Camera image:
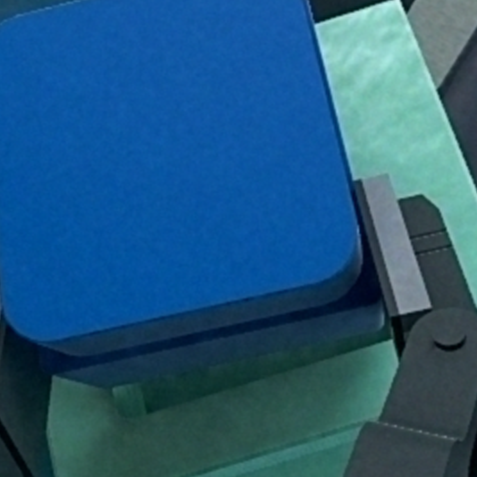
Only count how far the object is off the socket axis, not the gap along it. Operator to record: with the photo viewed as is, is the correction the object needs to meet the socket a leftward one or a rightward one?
Rightward
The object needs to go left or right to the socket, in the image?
Right
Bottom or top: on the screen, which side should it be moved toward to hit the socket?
bottom
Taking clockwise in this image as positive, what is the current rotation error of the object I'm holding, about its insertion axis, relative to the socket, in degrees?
+5°
